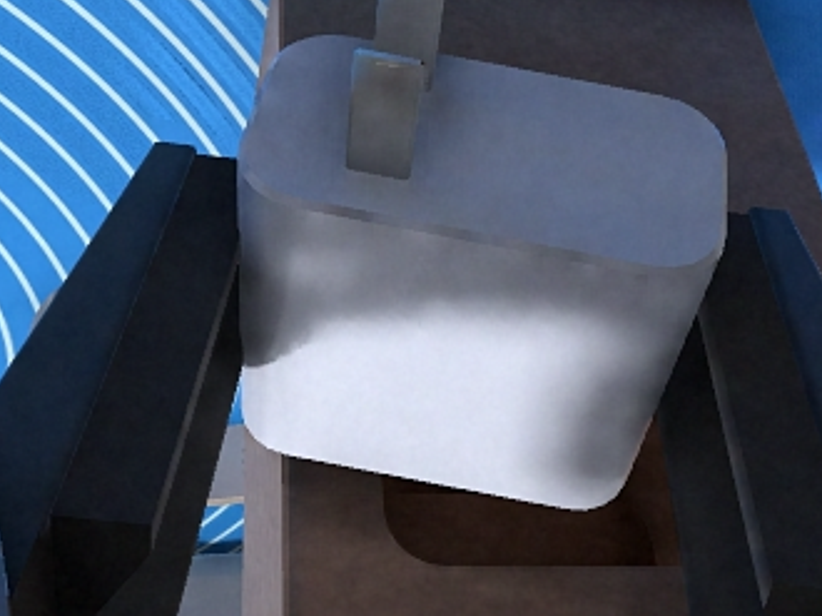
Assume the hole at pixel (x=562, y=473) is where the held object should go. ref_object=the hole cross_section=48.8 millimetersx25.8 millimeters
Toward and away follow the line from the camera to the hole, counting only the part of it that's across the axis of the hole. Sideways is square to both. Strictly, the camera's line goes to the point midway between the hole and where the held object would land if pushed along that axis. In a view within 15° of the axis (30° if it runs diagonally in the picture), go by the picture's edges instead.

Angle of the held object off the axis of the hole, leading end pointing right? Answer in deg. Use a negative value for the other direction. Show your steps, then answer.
Leading end at (442, 394)
50 mm back along its center line: (497, 108)
If it were straight, that would be at (550, 118)
The difference has a component of 50.9 px left
At about 10.28 px/mm, that's 50.9 / 10.28 = 5.0 mm
Its rear end leans asin(5.0 / 50) = 6° that way, so its leading end points right
So: 6

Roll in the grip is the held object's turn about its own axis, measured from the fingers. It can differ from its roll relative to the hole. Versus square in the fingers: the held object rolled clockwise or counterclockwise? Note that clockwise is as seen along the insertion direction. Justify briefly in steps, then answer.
Across its leading end, its midline runs from (254, 358) to (630, 431)
Square in the fingers, that would run from (250, 373) to (630, 415)
So it's rolled about 5° clockwise
So: clockwise

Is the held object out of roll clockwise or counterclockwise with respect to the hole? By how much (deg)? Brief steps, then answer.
Across its leading end, its midline runs from (254, 358) to (630, 431)
Matched to the hole, that would run from (248, 399) to (627, 390)
So it's rolled about 14° clockwise
So: 14 degrees clockwise

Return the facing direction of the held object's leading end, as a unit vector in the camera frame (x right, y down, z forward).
[-0.12, 0.68, 0.72]

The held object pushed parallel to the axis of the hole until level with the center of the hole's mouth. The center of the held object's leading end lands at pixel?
(425, 439)
